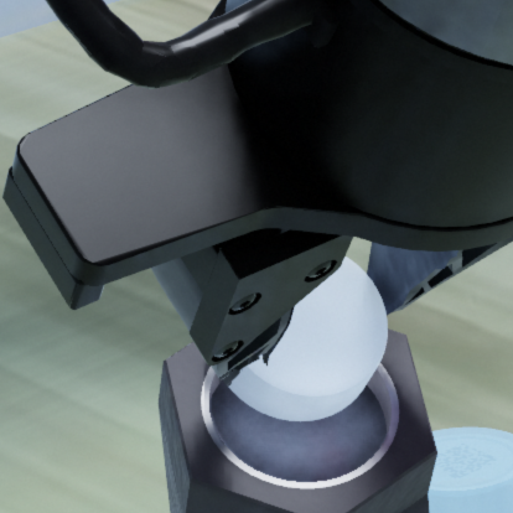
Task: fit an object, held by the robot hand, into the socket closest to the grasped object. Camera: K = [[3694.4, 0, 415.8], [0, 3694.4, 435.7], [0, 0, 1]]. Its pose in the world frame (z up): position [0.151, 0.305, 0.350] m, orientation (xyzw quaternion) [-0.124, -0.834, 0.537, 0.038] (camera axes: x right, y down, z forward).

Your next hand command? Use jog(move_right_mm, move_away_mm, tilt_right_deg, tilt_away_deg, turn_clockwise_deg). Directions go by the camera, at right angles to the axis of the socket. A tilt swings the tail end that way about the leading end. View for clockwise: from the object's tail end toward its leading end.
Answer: jog(3.7, -10.2, -9, 10, 0)

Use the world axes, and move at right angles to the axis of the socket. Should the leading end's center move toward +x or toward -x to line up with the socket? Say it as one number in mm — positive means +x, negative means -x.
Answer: 0

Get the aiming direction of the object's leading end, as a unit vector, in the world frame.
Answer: [0.14, -0.71, -0.69]

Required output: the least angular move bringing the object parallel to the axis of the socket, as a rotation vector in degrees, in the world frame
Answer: [13, 5, -2]
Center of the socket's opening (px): (300, 405)
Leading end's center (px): (292, 343)
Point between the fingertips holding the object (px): (297, 342)
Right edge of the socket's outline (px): (390, 421)
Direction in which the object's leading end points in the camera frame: [-0.26, 0.36, 0.89]
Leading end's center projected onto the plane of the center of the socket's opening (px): (289, 358)
